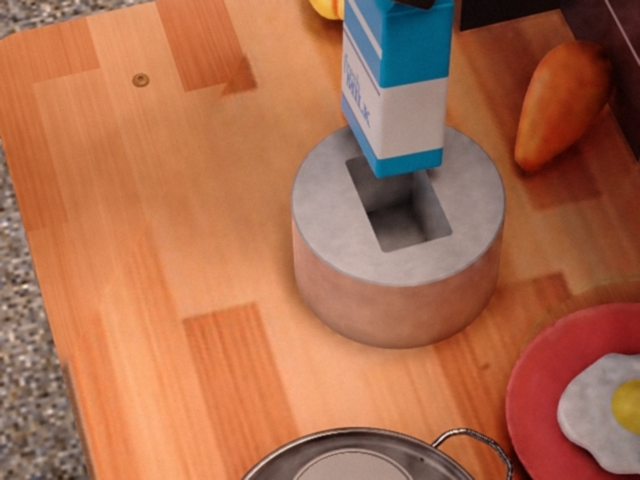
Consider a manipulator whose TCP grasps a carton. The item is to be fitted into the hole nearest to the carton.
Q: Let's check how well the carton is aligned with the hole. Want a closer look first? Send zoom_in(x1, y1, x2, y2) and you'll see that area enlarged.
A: zoom_in(200, 0, 550, 350)
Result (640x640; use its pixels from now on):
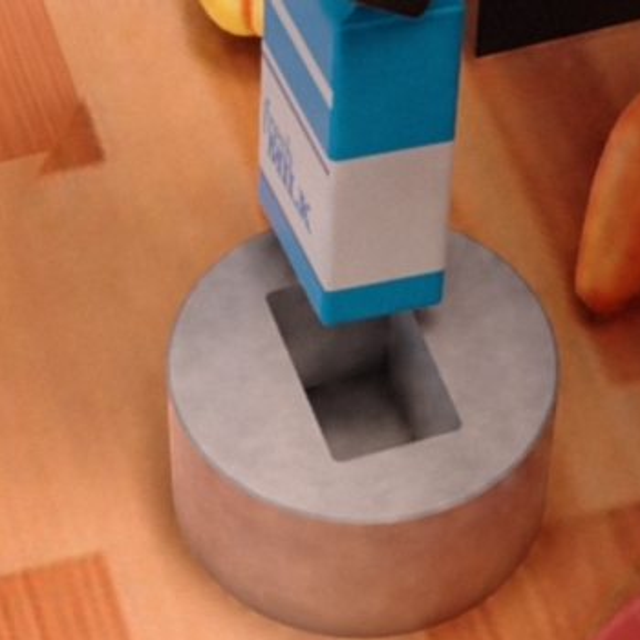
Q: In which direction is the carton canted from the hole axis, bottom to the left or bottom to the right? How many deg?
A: 1° left
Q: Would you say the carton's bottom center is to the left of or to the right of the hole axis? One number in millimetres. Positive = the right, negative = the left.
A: -3.3
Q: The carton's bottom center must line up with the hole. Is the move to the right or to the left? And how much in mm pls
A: 3.3 mm right
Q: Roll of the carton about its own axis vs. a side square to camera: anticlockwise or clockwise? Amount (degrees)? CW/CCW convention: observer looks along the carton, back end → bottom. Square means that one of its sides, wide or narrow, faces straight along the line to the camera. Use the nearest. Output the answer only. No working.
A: 21° anticlockwise
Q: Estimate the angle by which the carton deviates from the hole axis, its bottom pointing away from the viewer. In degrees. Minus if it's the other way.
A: -12
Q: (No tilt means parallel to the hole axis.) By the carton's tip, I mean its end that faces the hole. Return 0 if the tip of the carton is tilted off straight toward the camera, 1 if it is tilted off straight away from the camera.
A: 0
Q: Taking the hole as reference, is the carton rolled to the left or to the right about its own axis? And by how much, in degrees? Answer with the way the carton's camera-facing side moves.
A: 0°
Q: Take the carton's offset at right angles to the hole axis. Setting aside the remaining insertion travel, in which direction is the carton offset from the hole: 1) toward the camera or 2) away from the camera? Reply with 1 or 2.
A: 2
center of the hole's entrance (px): [362, 360]
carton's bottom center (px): [348, 252]
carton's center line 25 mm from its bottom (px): [353, 155]
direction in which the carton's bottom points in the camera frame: [-0.01, 0.74, 0.68]
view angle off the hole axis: 37°
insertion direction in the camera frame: [0.02, 0.59, 0.81]
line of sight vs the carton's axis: 51°
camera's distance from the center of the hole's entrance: 67.2 cm
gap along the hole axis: 5.9 mm
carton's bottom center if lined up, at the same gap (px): [362, 342]
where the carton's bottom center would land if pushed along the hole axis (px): [348, 270]
